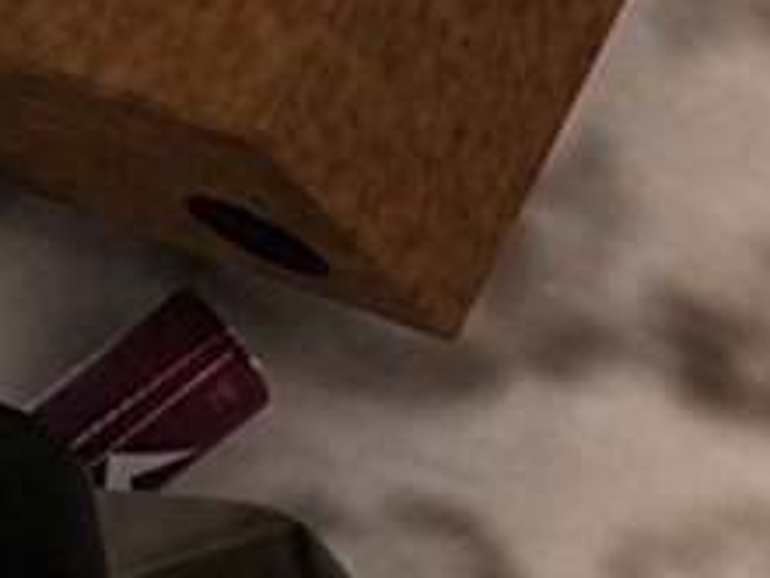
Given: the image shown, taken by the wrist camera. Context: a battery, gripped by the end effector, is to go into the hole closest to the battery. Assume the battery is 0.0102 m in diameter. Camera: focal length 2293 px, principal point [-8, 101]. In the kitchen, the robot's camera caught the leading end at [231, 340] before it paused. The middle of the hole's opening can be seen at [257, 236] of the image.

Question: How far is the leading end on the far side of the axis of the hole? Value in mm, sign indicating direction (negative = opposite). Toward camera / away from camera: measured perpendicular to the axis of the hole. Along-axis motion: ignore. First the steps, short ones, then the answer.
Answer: Leading end at [231, 340], hole at [257, 236]
Gap along the axis ≈ 5.5 mm
Pushed straight in, it lands at [267, 272]
Its miss has a component of 26.7 px to the far side
Scale that way ≈ 3.11 px/mm
Offset = 26.7 / 3.11 = 8.6 mm
Answer: 8.6
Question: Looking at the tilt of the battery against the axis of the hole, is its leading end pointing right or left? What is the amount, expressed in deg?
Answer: 23 degrees right
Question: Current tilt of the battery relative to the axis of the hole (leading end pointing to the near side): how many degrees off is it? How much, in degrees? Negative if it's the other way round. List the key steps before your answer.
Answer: If it were straight, the battery would be seen about 80° from end-on
It's seen about 81° from end-on
Its tail end leans 81 - 80 = 1° to the far side, so its leading end points to the near side
Answer: 1
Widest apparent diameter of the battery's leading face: 148 px
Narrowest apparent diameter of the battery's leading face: 22 px
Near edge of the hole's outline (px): [265, 220]
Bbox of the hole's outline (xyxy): [185, 195, 330, 277]
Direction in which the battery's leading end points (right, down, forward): [0.79, -0.60, 0.14]
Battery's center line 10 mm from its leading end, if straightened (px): [165, 467]
